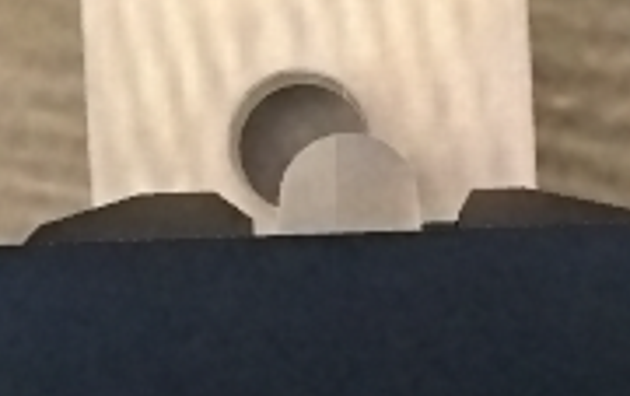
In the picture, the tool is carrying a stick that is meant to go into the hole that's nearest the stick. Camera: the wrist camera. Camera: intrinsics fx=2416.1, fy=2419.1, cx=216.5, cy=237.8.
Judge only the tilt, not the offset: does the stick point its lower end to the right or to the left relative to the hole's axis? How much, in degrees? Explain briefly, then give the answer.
Lower end at (348, 196)
10 mm back along its center line: (348, 253)
If it were straight, that would be at (347, 193)
The difference has a component of 0.5 px to the right
At about 15.99 px/mm, that's 0.5 / 15.99 = 0.0 mm
Its upper end leans asin(0.0 / 10) = 0° that way
So: 0°
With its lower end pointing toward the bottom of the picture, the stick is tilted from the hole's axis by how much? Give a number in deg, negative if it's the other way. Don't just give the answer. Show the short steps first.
Lower end at (348, 196)
10 mm back along its center line: (348, 253)
If it were straight, that would be at (347, 193)
The difference has a component of 59.6 px toward the bottom of the picture
At about 15.99 px/mm, that's 59.6 / 15.99 = 3.7 mm
Its upper end leans asin(3.7 / 10) = 22° that way, so its lower end points toward the top of the picture
So: -22
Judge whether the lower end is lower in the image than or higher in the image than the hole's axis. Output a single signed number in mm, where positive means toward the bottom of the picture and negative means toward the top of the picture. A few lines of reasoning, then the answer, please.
Lower end at (348, 196), hole at (299, 141)
Gap along the axis ≈ 3.5 mm
Pushed straight in, it lands at (349, 197)
Its miss has a component of 55.7 px toward the bottom of the picture
Scale that way ≈ 14.71 px/mm
Offset = 55.7 / 14.71 = 3.8 mm
So: 3.8
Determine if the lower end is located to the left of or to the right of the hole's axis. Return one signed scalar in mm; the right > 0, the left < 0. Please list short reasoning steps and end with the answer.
Lower end at (348, 196), hole at (299, 141)
Gap along the axis ≈ 3.5 mm
Pushed straight in, it lands at (349, 197)
Its miss has a component of 49.4 px to the right
Scale that way ≈ 14.7 px/mm
Offset = 49.4 / 14.7 = 3.4 mm
So: 3.4
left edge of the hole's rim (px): (228, 141)
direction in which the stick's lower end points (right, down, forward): [0.05, -0.37, 0.93]
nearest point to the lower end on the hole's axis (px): (298, 139)
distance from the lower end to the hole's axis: 5.1 mm
